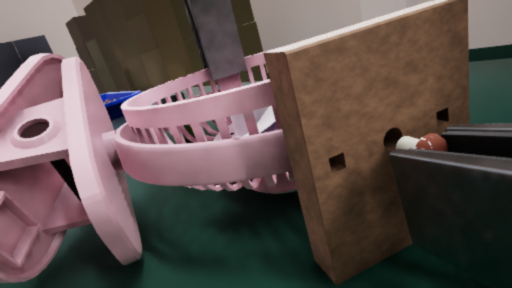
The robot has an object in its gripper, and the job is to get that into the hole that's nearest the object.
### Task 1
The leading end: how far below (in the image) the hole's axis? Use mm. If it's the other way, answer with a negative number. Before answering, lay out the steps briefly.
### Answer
Leading end at [404, 146], hole at [392, 138]
Gap along the axis ≈ 4.3 mm
Pushed straight in, it lands at [394, 142]
Its miss has a component of 3.3 px toward the bottom of the picture
Scale that way ≈ 3.05 px/mm
Offset = 3.3 / 3.05 = 1.1 mm
Final answer: 1.1

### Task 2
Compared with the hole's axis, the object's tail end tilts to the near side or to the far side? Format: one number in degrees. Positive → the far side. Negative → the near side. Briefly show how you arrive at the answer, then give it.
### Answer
If it were straight, the object would be seen about 48° from end-on
It's seen about 49° from end-on
Its tail end leans 49 - 48 = 1° to the far side, so its leading end points to the near side
Final answer: 1

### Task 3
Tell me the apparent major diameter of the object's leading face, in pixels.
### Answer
21 px

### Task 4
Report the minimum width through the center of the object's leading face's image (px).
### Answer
15 px

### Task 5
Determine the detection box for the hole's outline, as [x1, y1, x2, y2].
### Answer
[383, 127, 402, 150]

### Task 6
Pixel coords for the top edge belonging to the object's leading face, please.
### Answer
[408, 136]

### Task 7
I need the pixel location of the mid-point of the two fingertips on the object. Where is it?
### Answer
[435, 184]

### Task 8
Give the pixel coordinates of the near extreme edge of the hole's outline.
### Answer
[384, 136]

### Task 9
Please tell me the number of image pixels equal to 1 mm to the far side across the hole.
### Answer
2.3

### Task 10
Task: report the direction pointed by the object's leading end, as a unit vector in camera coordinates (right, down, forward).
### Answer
[-0.35, -0.25, 0.90]
